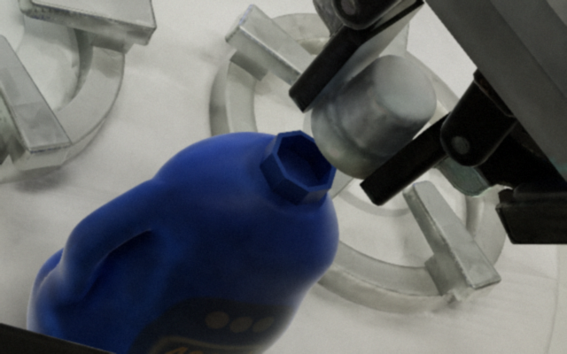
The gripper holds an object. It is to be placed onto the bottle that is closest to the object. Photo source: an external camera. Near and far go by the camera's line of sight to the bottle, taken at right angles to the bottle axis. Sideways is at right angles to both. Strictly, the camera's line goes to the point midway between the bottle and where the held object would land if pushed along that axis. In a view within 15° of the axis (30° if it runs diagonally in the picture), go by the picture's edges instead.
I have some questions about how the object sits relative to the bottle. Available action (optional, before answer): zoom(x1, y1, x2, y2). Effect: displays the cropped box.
zoom(200, 50, 460, 310)
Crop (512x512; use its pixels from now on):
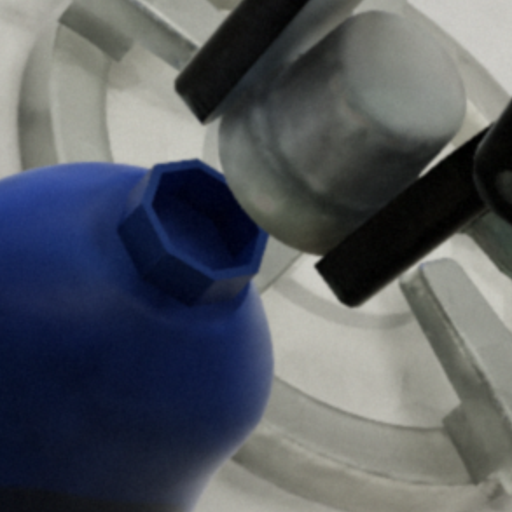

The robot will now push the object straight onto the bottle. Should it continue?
No. Swing the object's upper end 6° away from the camera, pivoting on its lower end. Move the object 4.5 mm left and 5.8 mm away from the camera. Then push it straight on.

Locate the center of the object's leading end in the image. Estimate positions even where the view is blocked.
x=300, y=171

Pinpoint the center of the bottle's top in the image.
x=206, y=218

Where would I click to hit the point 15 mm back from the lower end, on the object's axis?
x=364, y=111

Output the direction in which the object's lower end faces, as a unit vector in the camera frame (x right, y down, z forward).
[-0.47, 0.46, 0.75]

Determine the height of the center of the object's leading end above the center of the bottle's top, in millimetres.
21.4 mm

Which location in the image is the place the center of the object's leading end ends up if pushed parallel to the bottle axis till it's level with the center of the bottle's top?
x=211, y=263

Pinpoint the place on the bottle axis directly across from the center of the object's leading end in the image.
x=294, y=125

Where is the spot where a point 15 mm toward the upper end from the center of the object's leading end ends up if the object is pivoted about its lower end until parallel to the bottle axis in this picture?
x=367, y=102

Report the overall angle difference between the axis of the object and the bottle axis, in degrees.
6°
